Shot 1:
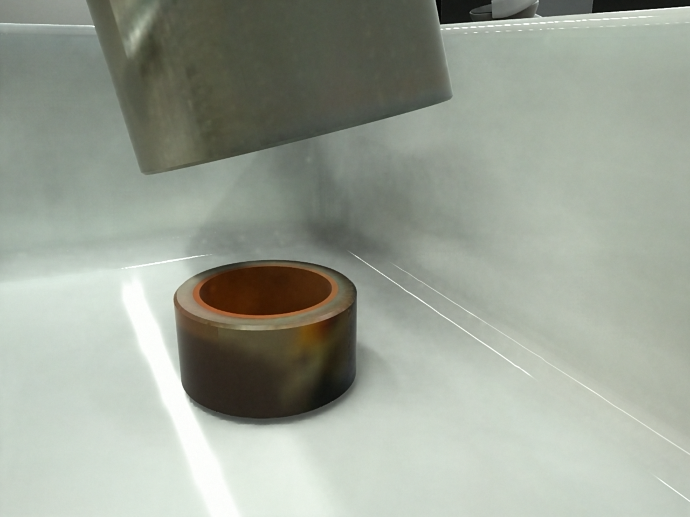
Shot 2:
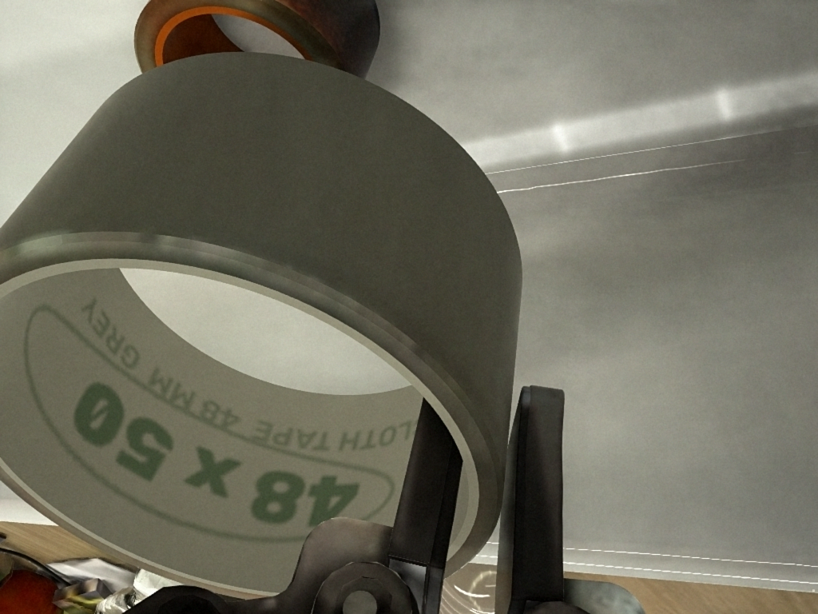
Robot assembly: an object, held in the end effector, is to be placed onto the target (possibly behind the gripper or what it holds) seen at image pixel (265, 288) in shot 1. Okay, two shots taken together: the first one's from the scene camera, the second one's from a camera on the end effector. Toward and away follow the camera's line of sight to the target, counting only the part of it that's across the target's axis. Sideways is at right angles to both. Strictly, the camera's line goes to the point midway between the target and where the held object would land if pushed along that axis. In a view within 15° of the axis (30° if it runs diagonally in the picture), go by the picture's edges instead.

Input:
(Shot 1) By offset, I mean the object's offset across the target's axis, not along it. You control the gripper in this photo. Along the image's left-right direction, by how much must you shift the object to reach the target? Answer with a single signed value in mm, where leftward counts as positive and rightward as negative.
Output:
+10.5 mm
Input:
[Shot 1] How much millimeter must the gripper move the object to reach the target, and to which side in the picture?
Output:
10.5 mm to the left
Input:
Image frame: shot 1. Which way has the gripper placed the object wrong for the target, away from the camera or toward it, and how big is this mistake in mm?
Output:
Away from the camera, 21.7 mm.
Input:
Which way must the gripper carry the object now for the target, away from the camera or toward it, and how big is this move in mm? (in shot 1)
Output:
Toward the camera, 21.7 mm.
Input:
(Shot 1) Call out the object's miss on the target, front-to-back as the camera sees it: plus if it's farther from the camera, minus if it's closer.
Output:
+21.7 mm
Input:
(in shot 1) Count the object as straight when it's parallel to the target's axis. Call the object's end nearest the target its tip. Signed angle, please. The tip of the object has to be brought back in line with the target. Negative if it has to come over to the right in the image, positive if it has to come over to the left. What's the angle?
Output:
13°
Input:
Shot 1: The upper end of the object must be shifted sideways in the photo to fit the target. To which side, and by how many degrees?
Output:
Right, 13°
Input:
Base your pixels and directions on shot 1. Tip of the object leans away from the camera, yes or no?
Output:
No
